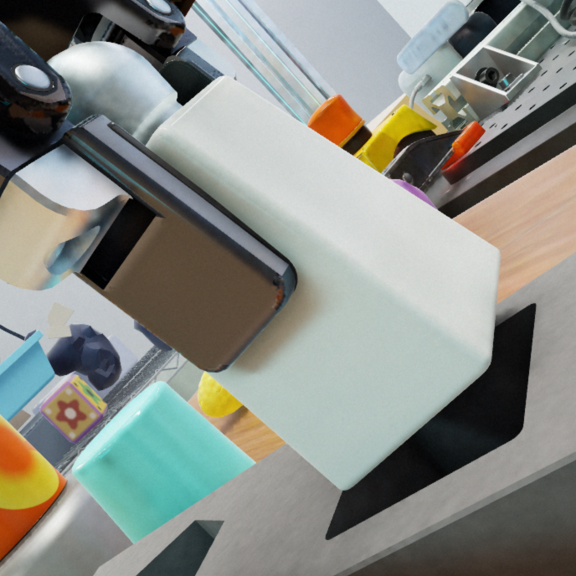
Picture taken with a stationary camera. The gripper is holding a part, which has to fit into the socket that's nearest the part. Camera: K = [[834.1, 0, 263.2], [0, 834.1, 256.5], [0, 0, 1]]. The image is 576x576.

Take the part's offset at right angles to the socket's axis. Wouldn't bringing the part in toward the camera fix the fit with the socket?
Yes

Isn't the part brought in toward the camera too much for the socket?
No

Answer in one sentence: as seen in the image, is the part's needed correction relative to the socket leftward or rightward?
Its needed correction is leftward.

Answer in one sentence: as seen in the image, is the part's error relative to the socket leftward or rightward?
Its error is rightward.

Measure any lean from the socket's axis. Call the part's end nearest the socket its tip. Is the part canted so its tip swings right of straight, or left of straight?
Right

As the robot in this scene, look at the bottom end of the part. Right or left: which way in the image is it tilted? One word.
right

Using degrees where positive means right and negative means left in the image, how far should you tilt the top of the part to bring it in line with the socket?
10°
